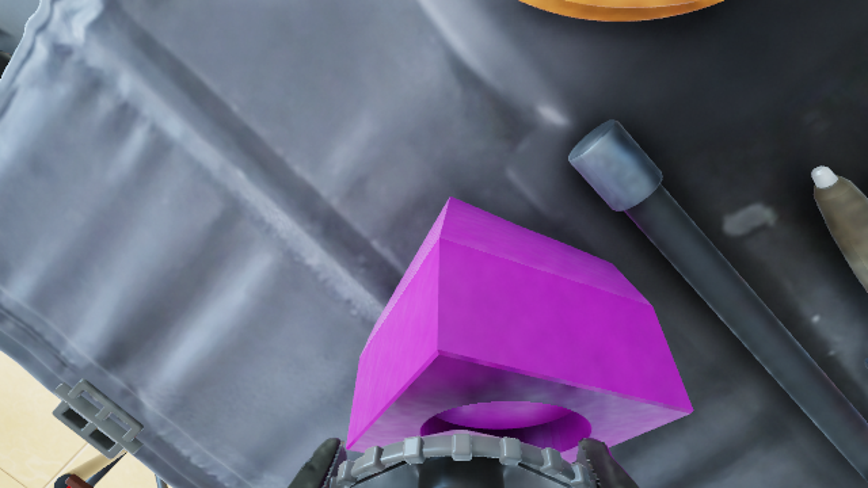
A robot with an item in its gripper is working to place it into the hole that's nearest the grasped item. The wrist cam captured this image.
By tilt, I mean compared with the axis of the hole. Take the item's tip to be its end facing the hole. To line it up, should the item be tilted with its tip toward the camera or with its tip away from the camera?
Tilt it 8° with its tip toward the camera.

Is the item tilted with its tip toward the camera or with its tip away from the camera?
It's tilted 8° with its tip away from the camera.

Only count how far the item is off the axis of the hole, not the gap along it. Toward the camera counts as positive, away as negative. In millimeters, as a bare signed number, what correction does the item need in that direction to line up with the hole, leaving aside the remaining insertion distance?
-14.8

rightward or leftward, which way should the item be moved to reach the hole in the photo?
rightward

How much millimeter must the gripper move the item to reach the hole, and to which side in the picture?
10.6 mm to the right

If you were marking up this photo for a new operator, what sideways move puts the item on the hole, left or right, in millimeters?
Right, 10.6 mm
